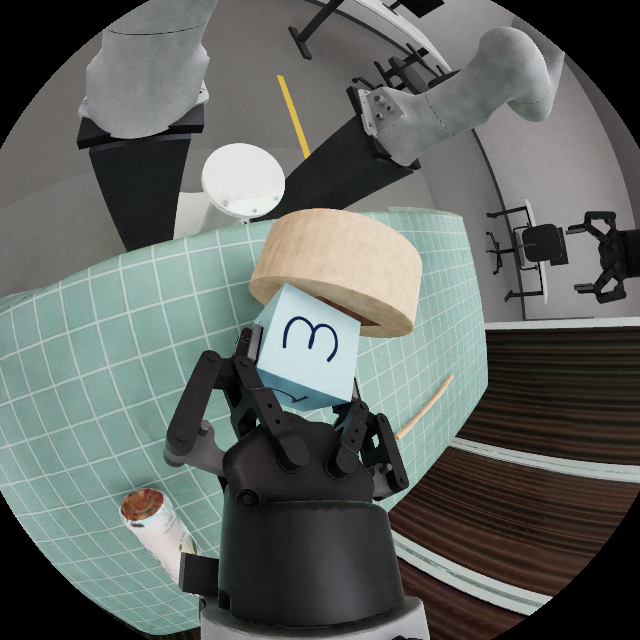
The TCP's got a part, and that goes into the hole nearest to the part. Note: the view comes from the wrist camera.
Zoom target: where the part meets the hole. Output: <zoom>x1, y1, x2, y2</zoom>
<zoom>190, 170, 460, 440</zoom>
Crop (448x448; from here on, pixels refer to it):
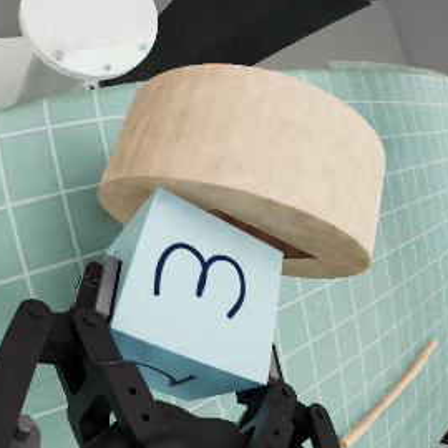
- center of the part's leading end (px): (188, 250)
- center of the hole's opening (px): (230, 239)
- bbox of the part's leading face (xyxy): [107, 185, 284, 296]
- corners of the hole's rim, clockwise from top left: (150, 223), (216, 208), (318, 258), (240, 260)
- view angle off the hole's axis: 76°
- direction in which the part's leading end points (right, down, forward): [0.18, -0.82, 0.55]
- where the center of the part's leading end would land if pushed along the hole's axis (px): (196, 223)
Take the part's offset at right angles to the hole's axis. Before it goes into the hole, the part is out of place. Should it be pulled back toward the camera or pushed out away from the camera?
Pushed out
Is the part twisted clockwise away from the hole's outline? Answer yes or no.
No
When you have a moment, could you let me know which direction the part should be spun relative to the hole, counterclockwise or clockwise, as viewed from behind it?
Clockwise
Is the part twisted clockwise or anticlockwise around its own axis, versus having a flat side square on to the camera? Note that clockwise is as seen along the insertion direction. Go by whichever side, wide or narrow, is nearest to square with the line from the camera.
clockwise
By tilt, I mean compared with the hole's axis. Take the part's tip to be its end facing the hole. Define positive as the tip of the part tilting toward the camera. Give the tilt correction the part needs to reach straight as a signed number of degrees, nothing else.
21
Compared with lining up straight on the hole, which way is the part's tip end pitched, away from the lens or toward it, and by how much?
Away from the lens, 21°
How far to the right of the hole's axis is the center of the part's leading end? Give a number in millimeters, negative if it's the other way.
-20.1
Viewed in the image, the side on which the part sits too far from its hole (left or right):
Left
